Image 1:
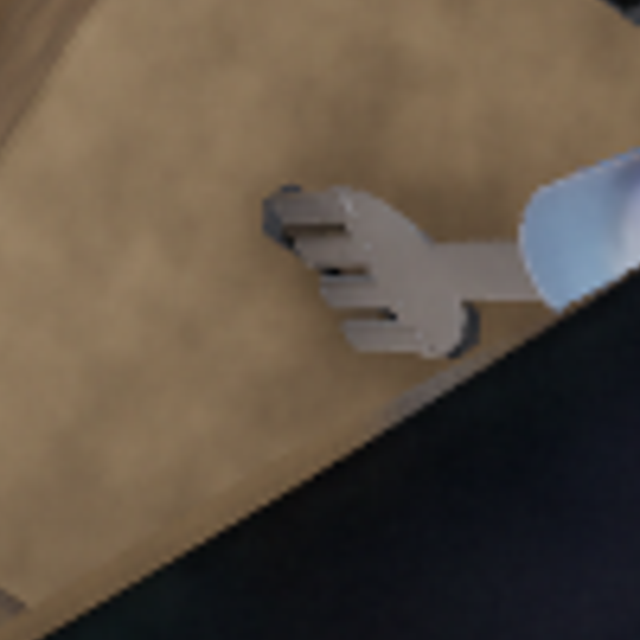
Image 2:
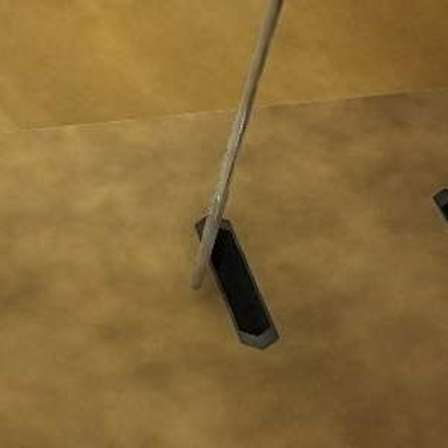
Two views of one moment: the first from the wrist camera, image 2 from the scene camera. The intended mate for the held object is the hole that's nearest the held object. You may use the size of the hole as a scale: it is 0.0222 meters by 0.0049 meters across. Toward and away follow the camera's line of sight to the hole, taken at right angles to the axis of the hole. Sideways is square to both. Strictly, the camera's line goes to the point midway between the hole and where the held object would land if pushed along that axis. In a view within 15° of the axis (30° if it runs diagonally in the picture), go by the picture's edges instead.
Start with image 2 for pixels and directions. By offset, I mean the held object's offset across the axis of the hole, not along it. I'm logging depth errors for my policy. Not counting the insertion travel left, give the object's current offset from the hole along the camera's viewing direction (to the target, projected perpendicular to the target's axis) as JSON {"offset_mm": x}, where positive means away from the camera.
{"offset_mm": 3.2}
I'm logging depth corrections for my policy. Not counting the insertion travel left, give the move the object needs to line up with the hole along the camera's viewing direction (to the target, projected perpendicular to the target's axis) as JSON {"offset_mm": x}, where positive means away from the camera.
{"offset_mm": -3.2}
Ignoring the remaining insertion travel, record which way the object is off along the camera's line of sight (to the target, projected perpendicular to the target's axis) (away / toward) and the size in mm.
Away, 3.2 mm
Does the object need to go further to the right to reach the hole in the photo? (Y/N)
Y
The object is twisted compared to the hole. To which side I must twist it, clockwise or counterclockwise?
Counterclockwise
